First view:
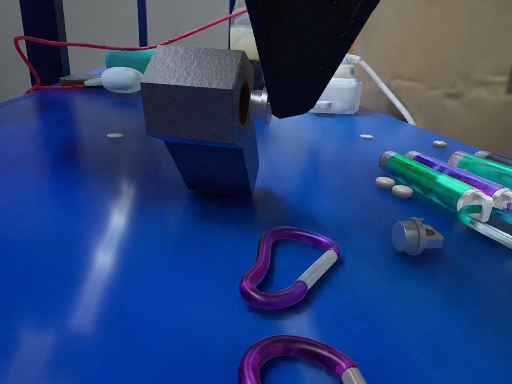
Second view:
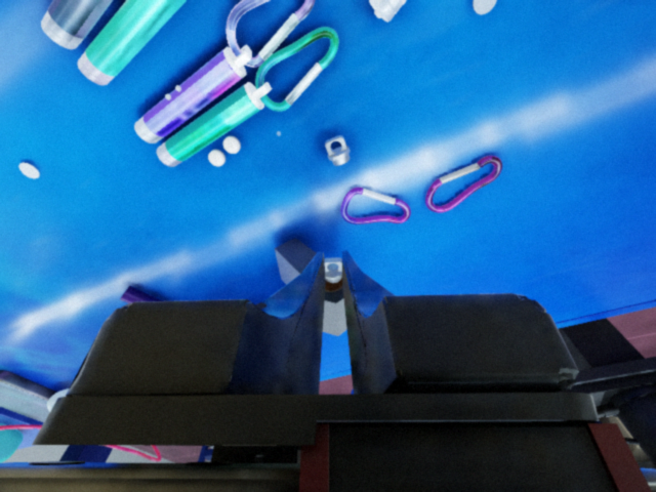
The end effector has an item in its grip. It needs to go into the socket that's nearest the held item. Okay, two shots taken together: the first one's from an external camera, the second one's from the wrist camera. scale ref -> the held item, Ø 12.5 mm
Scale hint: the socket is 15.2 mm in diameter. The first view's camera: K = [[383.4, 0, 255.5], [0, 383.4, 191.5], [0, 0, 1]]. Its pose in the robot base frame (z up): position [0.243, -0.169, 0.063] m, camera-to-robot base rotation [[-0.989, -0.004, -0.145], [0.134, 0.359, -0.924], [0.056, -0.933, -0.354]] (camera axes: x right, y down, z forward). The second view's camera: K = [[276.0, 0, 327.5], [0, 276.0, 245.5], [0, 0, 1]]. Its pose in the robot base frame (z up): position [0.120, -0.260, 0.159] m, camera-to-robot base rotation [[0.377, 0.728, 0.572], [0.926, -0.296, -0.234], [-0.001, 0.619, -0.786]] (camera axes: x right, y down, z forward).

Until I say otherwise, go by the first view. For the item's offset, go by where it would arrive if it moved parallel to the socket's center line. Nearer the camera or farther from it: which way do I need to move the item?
Farther from it.

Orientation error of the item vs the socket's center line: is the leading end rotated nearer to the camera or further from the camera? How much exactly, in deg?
1° further
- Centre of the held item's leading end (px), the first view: [251, 105]
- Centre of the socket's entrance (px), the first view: [244, 103]
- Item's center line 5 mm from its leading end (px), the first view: [266, 105]
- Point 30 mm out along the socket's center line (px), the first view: [332, 111]
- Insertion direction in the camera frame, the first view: [-0.98, -0.12, 0.16]
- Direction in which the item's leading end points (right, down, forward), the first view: [-0.98, -0.09, 0.18]
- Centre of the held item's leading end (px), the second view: [333, 277]
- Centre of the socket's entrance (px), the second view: [330, 280]
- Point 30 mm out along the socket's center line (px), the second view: [328, 240]
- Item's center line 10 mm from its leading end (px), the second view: [332, 264]
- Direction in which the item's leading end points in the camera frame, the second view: [0.05, 0.77, 0.64]
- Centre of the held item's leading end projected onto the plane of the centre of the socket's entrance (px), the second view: [333, 280]
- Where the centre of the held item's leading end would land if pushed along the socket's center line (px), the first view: [243, 104]
